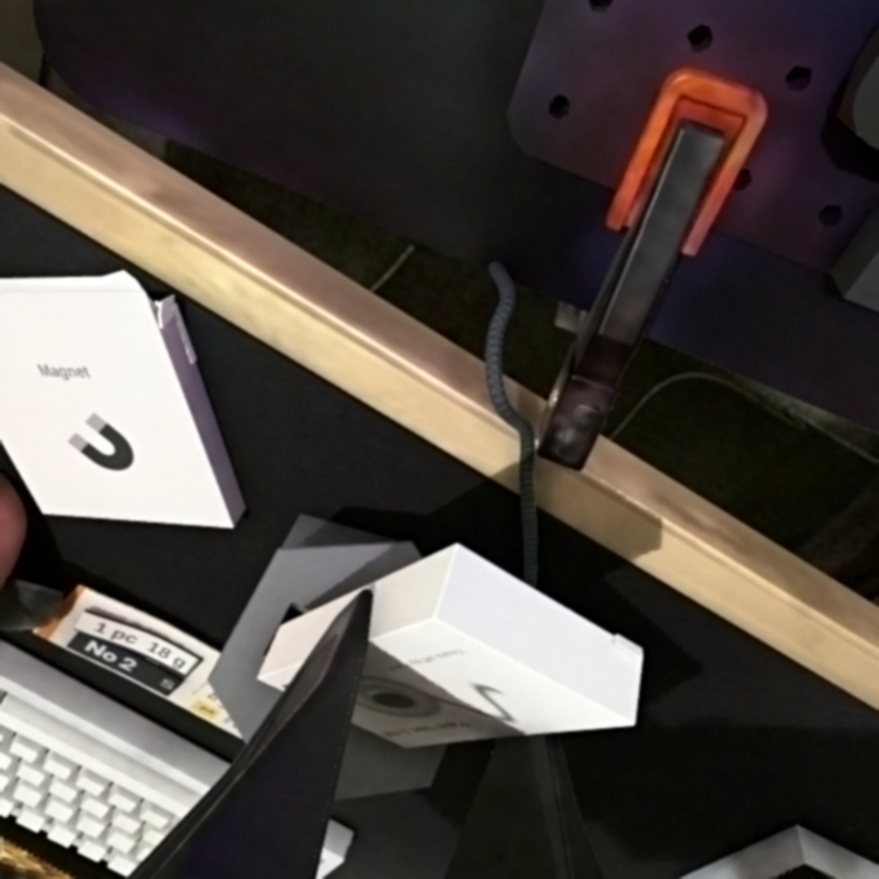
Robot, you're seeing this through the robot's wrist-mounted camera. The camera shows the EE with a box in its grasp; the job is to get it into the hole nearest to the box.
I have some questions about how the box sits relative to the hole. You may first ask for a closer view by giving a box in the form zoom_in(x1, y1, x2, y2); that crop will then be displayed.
zoom_in(130, 429, 580, 879)
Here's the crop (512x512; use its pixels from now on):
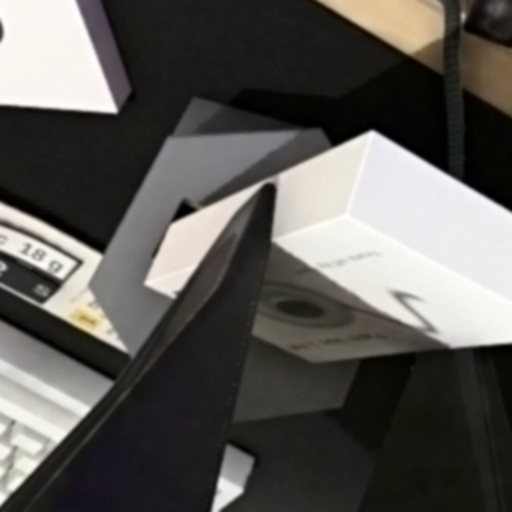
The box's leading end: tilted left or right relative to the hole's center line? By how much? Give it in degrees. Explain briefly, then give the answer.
Leading end at (242, 295)
50 mm back along its center line: (354, 265)
If it were straight, that would be at (276, 309)
The difference has a component of 81.5 px right
At about 5.02 px/mm, that's 81.5 / 5.02 = 16.2 mm
Its tail end leans asin(16.2 / 50) = 19° that way, so its leading end points left
=> 19° left
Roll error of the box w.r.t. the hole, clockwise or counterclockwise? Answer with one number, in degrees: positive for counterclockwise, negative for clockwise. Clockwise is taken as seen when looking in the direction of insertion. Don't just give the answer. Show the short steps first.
Across its leading end, its midline runs from (231, 326) to (253, 265)
Matched to the hole, that would run from (230, 326) to (254, 265)
So it's rolled about 2° counterclockwise
=> 2
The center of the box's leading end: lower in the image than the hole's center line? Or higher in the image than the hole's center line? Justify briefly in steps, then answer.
Leading end at (242, 295), hole at (254, 269)
Gap along the axis ≈ 7.4 mm
Pushed straight in, it lands at (239, 293)
Its miss has a component of 24.2 px down in the image
Scale that way ≈ 4.1 px/mm
Offset = 24.2 / 4.1 = 5.9 mm
=> Lower
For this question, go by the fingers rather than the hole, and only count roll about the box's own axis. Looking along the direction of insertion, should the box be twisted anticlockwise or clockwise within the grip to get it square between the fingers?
clockwise
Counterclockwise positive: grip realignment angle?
-2°
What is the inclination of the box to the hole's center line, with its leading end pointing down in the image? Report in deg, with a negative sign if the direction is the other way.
9
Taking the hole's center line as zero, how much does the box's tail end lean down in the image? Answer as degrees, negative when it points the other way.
-9
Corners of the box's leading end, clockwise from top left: (170, 223), (330, 304), (313, 365), (143, 284)
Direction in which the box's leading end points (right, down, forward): [-0.55, 0.38, 0.75]
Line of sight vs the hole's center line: 8°
